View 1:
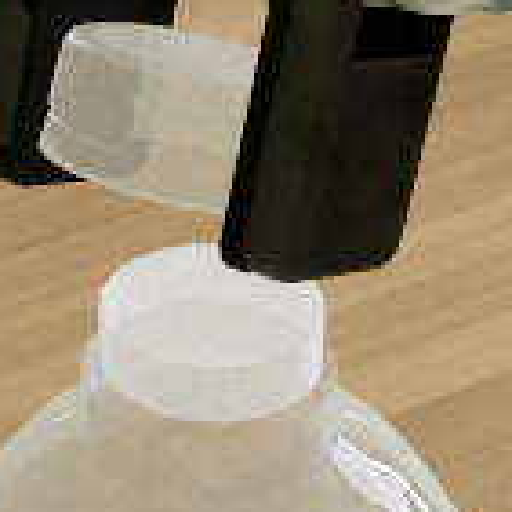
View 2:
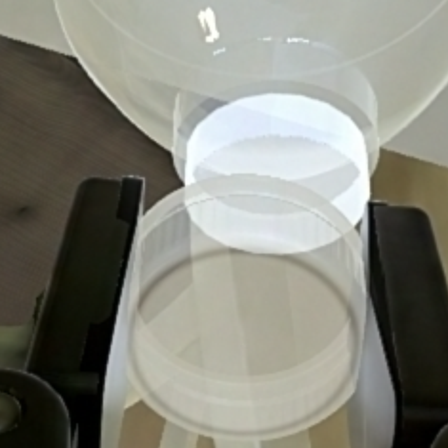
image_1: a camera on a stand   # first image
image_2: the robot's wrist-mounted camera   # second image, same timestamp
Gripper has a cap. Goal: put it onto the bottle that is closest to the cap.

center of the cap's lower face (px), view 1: [184, 175]
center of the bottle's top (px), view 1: [212, 303]
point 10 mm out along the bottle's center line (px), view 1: [213, 214]
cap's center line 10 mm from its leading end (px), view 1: [205, 72]
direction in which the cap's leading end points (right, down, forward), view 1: [-0.23, 0.92, 0.31]
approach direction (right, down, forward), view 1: [-0.07, 0.79, 0.61]
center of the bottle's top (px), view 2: [276, 199]
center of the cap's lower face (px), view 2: [244, 284]
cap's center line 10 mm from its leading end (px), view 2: [243, 338]
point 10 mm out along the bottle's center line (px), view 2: [276, 267]
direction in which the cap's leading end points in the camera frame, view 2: [0.03, -0.50, 0.87]
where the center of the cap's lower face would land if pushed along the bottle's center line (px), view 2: [245, 196]
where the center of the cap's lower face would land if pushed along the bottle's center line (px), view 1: [183, 289]
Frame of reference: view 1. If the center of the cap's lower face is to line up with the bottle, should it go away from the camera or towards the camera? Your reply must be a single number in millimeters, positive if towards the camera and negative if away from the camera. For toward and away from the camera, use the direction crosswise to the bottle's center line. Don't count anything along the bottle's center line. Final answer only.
+2
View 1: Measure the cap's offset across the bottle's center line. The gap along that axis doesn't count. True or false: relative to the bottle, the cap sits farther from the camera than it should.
True
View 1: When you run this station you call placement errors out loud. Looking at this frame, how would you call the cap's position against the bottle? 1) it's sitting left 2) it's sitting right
1
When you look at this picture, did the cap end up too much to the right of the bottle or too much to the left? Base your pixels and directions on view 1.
left
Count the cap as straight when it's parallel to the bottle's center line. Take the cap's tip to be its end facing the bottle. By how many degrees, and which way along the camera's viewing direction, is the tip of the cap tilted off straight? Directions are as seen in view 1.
17.9° toward the camera
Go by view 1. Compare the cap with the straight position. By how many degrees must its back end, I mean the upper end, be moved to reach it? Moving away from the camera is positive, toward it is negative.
-17.9°
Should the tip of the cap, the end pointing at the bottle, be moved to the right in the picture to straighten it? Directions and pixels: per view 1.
Yes
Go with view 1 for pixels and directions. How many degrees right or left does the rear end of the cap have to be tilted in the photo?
10.6° left.
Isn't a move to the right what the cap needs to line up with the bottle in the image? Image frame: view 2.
Yes
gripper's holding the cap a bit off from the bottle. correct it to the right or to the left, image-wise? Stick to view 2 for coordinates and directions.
to the right
